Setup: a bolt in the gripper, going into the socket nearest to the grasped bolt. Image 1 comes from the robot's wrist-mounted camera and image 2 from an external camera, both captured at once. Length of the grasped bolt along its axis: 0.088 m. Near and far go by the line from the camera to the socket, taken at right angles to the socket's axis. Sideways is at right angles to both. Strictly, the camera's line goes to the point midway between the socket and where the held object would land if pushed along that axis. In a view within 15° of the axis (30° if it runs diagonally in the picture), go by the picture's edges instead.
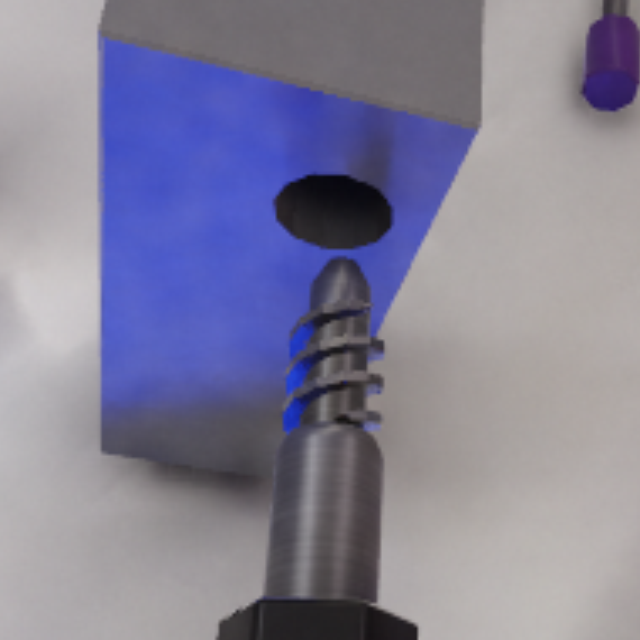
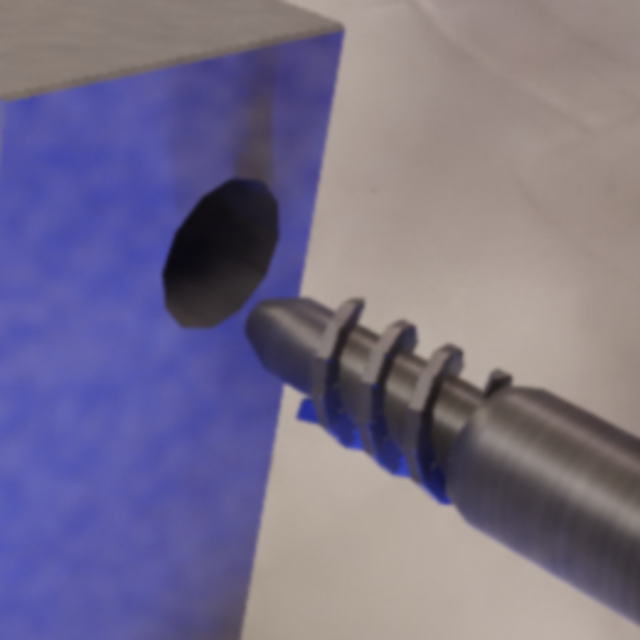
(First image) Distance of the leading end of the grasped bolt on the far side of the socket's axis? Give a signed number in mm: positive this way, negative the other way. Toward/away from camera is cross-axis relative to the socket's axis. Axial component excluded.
+6
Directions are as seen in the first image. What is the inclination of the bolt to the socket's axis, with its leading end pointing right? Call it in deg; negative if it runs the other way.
-1
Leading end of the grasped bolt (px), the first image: (342, 264)
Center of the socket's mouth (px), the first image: (333, 213)
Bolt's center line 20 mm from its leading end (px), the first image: (333, 400)
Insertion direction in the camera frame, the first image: [0.04, -0.90, 0.44]
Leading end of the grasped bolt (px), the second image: (258, 318)
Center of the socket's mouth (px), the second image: (222, 254)
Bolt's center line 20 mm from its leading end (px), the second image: (432, 415)
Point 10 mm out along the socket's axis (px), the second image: (303, 298)
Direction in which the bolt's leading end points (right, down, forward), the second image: [-0.63, -0.36, 0.69]
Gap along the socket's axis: 3 mm
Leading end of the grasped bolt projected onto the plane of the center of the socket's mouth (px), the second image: (234, 305)
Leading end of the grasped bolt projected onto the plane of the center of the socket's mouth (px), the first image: (344, 244)
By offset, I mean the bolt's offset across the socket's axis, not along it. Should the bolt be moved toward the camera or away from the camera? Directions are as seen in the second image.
toward the camera
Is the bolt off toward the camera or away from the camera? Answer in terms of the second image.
away from the camera
